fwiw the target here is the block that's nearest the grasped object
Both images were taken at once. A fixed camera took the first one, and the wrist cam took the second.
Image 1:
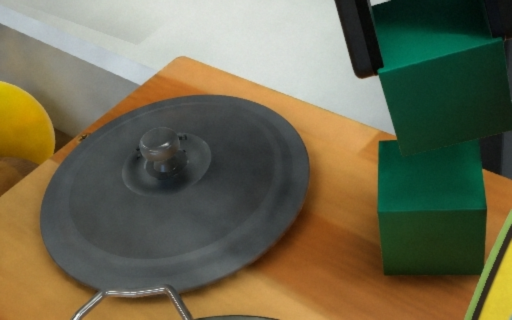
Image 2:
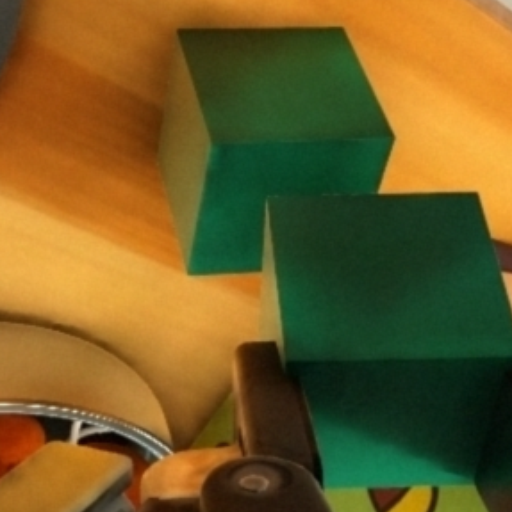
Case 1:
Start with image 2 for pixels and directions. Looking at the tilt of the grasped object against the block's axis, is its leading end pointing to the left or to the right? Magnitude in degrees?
9° right

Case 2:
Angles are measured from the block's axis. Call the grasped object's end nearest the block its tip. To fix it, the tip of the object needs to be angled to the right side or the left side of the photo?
It needs to be angled to the left side.

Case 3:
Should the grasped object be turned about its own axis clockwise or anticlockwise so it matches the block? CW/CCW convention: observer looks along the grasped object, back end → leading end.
Clockwise

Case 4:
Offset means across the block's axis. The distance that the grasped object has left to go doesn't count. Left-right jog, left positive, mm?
7.6 mm

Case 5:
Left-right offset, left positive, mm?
-7.6 mm

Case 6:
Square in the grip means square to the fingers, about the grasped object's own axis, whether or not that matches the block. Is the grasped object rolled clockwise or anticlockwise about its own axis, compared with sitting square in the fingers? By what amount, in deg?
0°

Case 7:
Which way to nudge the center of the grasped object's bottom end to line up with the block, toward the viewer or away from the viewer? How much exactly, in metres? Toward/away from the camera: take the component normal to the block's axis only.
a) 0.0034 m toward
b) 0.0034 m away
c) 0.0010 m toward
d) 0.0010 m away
b

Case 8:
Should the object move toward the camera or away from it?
away

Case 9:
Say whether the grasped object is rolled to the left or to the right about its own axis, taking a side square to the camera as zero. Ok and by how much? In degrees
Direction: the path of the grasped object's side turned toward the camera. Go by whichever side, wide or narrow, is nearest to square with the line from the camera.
13° right

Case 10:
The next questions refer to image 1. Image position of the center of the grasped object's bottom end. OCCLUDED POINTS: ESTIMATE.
[447, 108]

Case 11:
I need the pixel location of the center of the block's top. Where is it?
[429, 172]

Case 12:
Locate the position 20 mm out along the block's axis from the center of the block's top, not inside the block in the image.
[428, 119]

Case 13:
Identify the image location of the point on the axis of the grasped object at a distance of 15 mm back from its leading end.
[438, 66]

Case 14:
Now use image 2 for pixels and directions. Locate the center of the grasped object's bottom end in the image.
[362, 262]

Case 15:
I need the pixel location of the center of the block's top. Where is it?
[288, 209]

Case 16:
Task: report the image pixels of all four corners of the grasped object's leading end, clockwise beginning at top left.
[266, 194], [479, 189], [447, 323], [257, 328]

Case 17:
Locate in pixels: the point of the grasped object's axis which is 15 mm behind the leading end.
[377, 342]

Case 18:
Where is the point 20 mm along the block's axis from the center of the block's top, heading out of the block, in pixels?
[322, 303]

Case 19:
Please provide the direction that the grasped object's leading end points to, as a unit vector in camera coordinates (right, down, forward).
[-0.03, -0.72, 0.70]

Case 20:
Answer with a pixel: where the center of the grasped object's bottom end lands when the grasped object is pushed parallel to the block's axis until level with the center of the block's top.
[328, 179]

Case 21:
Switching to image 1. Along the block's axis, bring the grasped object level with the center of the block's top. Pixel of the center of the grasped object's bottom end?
[447, 156]

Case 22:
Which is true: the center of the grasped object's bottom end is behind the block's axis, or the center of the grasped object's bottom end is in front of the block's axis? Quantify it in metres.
0.0066 m behind
